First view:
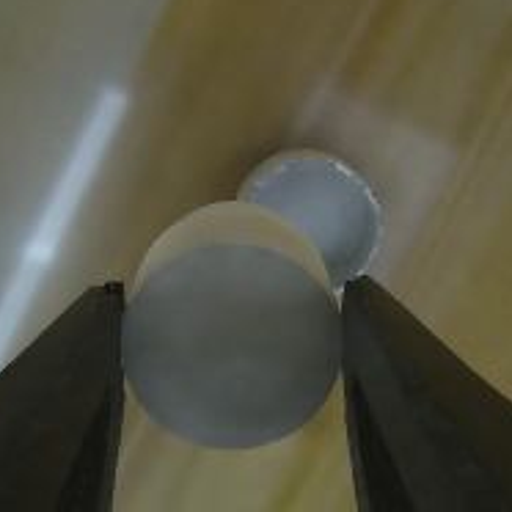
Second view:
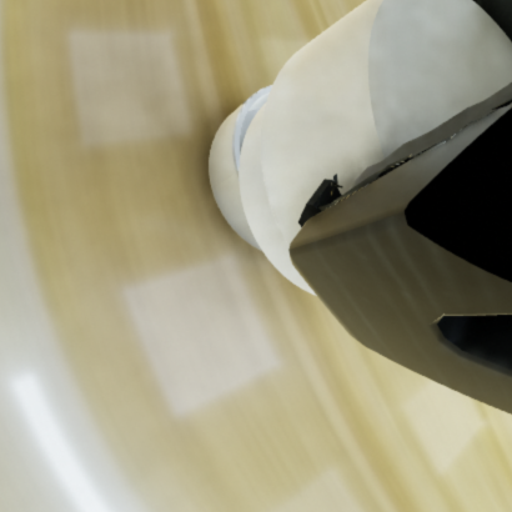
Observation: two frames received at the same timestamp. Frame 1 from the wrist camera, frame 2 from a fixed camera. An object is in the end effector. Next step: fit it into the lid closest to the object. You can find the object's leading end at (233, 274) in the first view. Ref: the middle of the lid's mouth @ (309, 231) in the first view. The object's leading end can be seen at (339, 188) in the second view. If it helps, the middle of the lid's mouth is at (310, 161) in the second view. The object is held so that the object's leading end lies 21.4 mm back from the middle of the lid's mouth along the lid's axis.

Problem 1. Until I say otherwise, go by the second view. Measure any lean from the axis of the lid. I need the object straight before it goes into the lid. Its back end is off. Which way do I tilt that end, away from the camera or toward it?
Away from the camera.

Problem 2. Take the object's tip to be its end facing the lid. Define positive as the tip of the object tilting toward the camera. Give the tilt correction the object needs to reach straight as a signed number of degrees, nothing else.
3

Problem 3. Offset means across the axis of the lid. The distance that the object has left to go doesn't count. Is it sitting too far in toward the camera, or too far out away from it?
Too far in toward the camera

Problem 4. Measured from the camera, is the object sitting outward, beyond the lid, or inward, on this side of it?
Inward

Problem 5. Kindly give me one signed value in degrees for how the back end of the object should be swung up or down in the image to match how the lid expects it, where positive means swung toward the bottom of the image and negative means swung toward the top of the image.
-4°

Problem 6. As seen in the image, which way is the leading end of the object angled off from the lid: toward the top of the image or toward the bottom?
top

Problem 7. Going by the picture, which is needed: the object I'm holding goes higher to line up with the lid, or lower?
higher

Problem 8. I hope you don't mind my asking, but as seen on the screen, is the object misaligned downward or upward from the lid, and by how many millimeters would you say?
Downward, 6 mm
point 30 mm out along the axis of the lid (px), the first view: (343, 291)
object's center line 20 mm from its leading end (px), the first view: (232, 335)
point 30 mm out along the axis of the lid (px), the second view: (430, 92)
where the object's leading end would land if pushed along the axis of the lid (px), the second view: (256, 227)
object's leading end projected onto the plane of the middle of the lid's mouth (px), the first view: (226, 233)
